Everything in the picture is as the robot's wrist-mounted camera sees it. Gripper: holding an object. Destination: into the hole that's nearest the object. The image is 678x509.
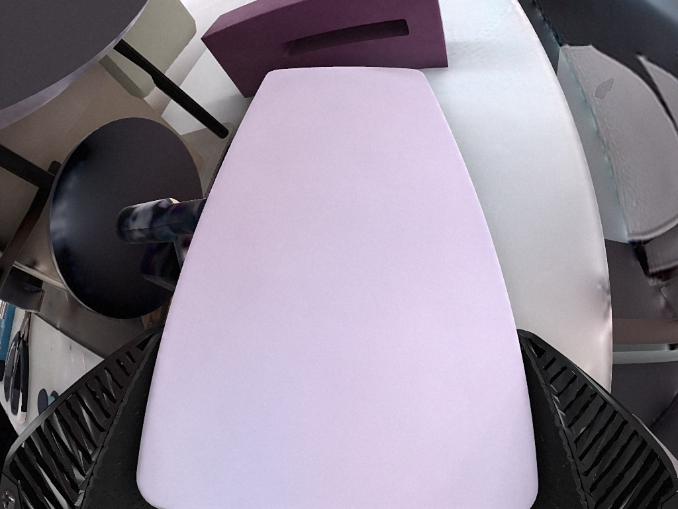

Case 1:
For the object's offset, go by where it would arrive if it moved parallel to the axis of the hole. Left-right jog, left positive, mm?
8.6 mm
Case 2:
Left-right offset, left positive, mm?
-8.6 mm
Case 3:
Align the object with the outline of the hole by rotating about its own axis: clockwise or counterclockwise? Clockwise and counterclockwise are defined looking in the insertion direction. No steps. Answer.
Counterclockwise
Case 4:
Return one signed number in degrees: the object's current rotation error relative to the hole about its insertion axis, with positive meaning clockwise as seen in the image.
16
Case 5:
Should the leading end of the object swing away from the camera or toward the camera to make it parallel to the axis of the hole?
Toward
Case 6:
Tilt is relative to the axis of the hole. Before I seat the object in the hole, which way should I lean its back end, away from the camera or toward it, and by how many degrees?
Away from the camera, by 17 degrees.
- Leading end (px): (345, 73)
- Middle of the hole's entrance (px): (339, 37)
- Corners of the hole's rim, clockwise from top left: (276, 44), (405, 18), (409, 35), (283, 57)
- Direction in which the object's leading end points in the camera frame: [0.02, -0.81, 0.59]
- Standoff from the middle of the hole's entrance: 35.3 mm
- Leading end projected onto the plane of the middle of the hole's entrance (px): (355, 38)
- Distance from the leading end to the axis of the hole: 8.9 mm
